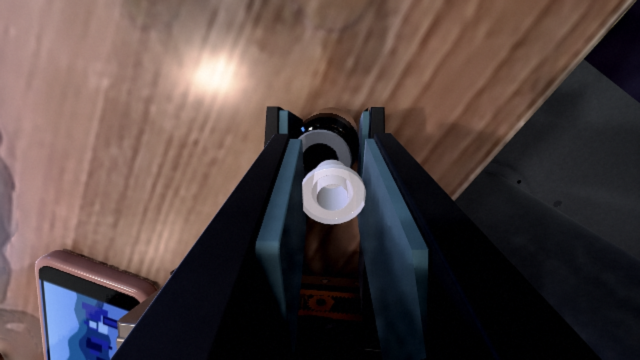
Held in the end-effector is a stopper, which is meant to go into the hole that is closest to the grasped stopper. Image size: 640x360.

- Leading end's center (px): (331, 174)
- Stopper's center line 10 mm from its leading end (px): (332, 193)
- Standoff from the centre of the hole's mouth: 3 mm
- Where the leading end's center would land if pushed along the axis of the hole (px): (331, 171)
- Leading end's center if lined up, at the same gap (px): (319, 164)
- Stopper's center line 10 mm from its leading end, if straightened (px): (328, 187)
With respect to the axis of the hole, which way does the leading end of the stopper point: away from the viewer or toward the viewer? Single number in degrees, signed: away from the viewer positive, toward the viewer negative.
-7.4
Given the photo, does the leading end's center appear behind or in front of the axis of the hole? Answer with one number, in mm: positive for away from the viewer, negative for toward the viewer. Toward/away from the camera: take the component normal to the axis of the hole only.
2
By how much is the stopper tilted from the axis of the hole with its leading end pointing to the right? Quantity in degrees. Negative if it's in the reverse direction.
-8.1
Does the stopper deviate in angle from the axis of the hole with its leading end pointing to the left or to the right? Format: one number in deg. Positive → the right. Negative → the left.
-8.1
